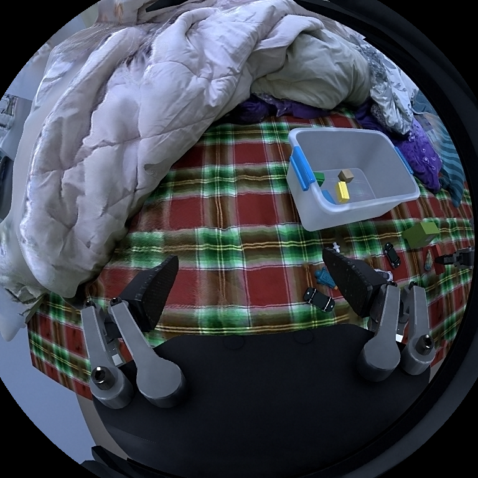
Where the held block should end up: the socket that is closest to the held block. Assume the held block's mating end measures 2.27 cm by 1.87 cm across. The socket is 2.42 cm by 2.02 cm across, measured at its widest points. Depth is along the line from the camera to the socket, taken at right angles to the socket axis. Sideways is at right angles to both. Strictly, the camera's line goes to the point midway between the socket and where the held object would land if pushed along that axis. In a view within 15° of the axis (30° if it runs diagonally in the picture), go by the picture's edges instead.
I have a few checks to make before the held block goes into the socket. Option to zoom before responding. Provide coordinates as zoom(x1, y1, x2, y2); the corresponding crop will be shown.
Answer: zoom(378, 200, 478, 300)
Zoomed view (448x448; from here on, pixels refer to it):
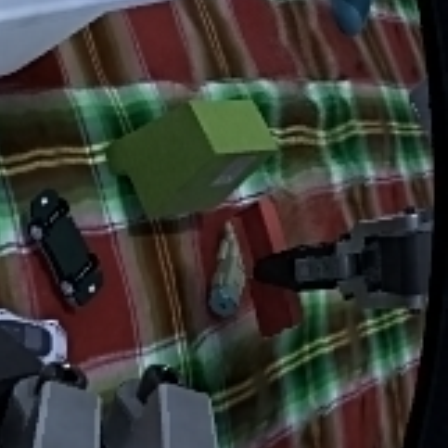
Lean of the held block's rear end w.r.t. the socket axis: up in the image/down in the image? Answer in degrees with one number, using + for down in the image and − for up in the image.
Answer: +8
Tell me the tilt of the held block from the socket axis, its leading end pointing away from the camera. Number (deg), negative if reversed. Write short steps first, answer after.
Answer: If it were straight, the held block would be seen about 76° from end-on
It's seen about 81° from end-on
Its rear end leans 81 - 76 = 5° away from the camera, so its leading end points toward the camera
Final answer: -5
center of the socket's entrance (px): (233, 170)
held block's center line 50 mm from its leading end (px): (277, 299)
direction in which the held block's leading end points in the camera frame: [-0.03, -0.91, 0.41]
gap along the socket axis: 23.2 mm
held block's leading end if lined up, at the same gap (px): (251, 208)
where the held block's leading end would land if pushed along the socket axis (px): (233, 169)
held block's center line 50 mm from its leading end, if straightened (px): (287, 293)
